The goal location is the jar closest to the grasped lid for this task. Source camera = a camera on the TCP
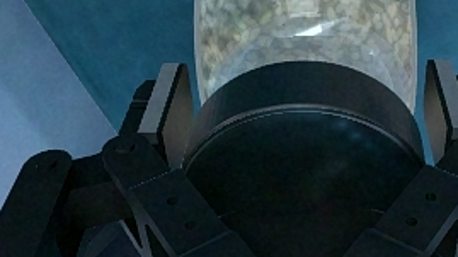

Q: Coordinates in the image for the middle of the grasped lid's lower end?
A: (305, 157)

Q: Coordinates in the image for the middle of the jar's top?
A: (308, 144)

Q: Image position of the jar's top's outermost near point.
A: (309, 57)

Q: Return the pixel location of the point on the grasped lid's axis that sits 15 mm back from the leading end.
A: (304, 194)

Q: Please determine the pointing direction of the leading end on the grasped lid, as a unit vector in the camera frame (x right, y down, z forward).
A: [-0.01, -0.59, 0.81]

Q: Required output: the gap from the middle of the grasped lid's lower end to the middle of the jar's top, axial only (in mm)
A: 8.4 mm

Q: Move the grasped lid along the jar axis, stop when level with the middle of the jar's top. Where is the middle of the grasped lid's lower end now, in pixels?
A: (305, 138)

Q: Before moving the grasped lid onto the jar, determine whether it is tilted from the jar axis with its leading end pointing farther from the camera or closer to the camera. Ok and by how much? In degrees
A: 0°

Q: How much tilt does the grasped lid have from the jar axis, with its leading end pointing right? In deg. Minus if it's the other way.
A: +1

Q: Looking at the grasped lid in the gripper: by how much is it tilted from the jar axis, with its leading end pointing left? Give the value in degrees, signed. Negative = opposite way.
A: -1

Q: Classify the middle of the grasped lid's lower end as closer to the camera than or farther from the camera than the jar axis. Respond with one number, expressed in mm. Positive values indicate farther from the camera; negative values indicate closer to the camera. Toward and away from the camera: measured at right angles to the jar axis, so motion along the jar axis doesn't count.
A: -2.6

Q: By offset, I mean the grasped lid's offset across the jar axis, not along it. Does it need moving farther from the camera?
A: Yes.

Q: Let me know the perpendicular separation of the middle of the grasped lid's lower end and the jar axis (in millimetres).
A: 2.7 mm
